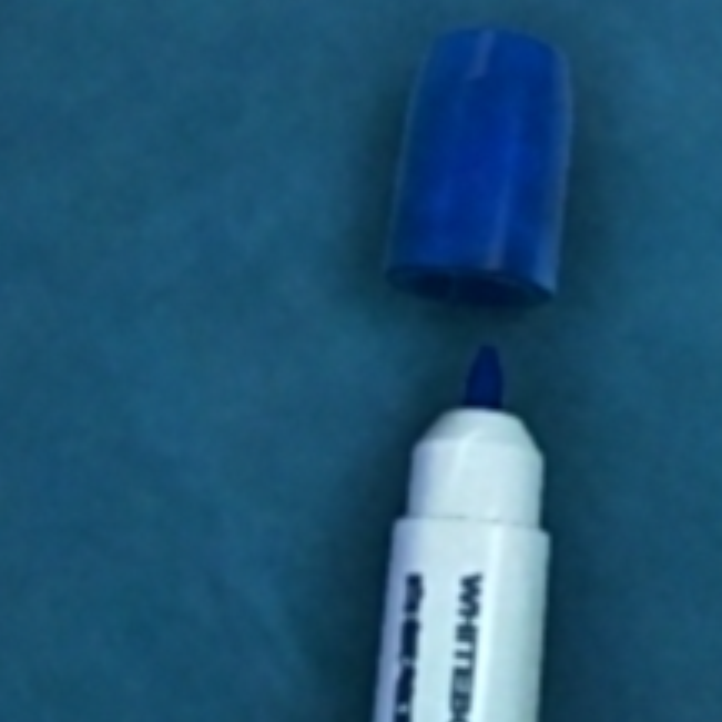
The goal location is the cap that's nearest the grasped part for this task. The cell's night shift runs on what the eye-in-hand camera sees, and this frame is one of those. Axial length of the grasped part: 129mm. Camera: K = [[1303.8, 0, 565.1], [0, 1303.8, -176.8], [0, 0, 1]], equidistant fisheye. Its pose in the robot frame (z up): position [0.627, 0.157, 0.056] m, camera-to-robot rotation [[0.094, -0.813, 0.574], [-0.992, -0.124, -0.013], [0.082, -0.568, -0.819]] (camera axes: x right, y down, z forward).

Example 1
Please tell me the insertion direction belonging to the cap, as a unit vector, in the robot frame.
[1.00, 0.00, 0.01]
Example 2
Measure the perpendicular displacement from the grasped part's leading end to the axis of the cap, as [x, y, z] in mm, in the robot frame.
[0.1, 3.0, -4.3]
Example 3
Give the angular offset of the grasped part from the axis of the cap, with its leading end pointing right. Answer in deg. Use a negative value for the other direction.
-2
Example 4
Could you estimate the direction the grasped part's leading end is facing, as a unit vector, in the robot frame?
[1.00, 0.03, -0.09]
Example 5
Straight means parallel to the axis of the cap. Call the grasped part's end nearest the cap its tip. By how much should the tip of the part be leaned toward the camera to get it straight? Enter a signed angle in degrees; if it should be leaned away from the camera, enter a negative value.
6°
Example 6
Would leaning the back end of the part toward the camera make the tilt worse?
Yes
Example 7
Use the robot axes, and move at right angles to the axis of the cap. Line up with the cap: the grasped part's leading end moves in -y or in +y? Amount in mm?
3 mm +y
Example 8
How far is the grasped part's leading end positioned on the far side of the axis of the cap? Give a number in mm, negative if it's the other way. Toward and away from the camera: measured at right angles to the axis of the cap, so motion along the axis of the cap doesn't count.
-4
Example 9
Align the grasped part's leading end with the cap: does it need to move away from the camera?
yes
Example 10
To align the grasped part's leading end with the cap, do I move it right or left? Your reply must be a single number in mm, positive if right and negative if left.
-3
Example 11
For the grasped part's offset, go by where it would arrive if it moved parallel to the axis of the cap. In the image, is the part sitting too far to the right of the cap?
Yes
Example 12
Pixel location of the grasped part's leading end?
(488, 348)
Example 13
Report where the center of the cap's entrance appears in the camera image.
(467, 290)
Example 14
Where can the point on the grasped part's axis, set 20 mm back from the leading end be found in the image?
(472, 529)
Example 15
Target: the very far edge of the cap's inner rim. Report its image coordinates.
(466, 304)
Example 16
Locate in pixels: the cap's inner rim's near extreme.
(468, 275)
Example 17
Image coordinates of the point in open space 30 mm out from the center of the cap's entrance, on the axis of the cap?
(434, 555)
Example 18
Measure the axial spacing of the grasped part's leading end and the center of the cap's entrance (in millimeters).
7
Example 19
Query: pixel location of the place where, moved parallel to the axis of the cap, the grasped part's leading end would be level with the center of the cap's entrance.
(495, 285)
